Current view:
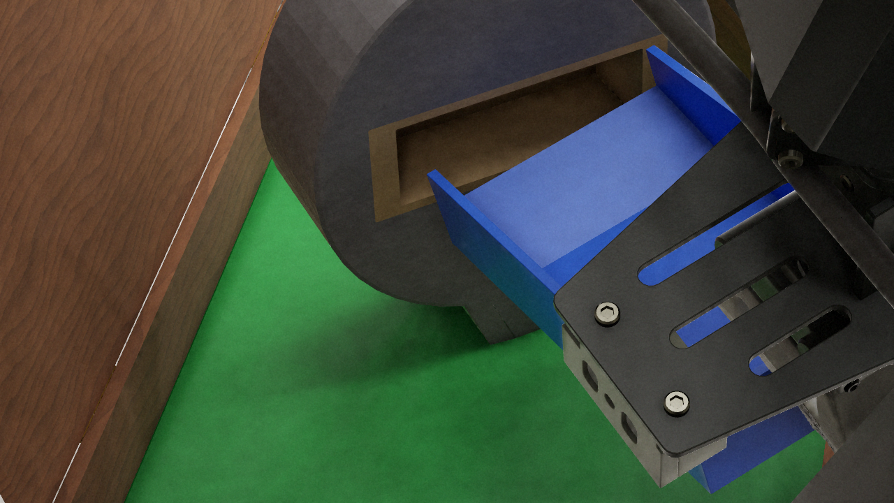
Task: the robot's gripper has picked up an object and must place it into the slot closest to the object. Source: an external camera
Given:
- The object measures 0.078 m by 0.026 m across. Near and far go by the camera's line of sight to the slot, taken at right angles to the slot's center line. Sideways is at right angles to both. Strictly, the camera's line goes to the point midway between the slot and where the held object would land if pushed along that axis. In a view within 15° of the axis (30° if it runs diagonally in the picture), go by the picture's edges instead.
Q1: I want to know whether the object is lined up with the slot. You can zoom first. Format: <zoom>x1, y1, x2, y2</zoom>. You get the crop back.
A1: <zoom>290, 0, 740, 450</zoom>
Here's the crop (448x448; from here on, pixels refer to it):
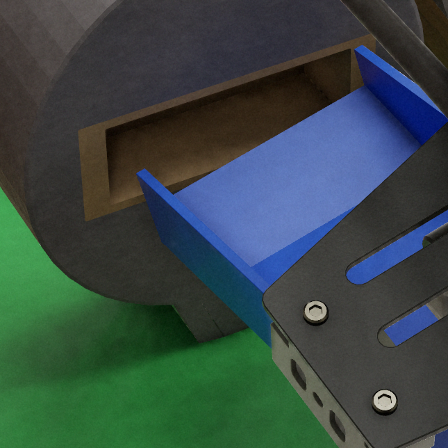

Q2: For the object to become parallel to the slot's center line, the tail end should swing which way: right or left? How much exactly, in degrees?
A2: 6.2° left

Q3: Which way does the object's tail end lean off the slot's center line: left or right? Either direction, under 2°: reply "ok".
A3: Right

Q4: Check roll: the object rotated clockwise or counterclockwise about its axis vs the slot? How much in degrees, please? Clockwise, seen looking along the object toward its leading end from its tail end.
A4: 11.3° counterclockwise

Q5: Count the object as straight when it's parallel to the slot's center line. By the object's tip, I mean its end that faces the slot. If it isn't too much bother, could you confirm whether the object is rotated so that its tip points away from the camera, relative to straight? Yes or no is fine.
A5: Yes

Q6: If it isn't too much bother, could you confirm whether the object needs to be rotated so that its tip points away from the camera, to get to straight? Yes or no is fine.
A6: No

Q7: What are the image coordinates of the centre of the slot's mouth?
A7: x=231, y=126

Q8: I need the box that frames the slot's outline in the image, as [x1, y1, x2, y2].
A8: [105, 48, 351, 205]

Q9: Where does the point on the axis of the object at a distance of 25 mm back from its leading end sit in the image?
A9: x=304, y=179

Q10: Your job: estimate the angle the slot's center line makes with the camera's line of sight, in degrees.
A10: 45.4

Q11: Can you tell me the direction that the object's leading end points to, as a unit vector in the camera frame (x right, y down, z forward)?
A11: [-0.45, -0.44, 0.77]

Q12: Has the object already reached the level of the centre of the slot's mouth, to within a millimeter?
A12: No

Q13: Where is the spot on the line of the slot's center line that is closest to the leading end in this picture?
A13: x=252, y=152

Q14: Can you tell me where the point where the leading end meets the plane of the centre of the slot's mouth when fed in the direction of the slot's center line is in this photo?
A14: x=240, y=117

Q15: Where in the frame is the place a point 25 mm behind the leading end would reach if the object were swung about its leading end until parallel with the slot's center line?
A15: x=302, y=191

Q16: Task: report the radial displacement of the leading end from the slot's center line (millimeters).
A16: 3.8
